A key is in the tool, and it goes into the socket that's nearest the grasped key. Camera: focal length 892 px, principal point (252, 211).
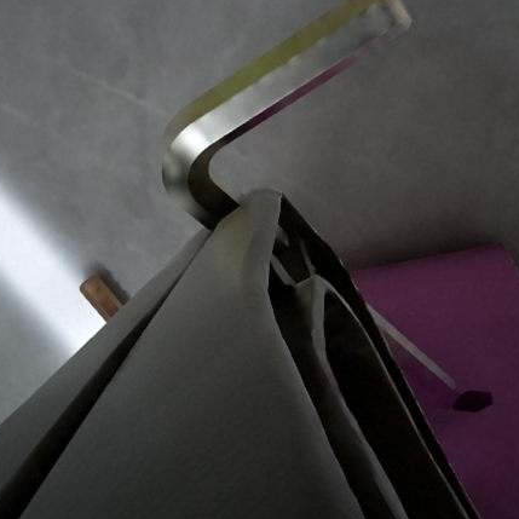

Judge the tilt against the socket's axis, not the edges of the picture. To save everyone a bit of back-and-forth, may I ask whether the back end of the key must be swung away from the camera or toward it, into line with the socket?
Away
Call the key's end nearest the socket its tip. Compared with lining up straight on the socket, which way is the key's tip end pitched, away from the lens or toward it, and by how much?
Away from the lens, 37°
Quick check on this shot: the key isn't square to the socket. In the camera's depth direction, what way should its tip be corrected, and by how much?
Toward the camera, 37°
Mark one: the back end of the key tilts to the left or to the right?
left
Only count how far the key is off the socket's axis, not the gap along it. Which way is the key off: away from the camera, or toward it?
toward
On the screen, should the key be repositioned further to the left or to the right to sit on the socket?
It should be repositioned further to the right.
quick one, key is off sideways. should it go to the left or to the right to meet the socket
to the right
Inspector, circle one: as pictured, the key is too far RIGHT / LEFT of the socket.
Left
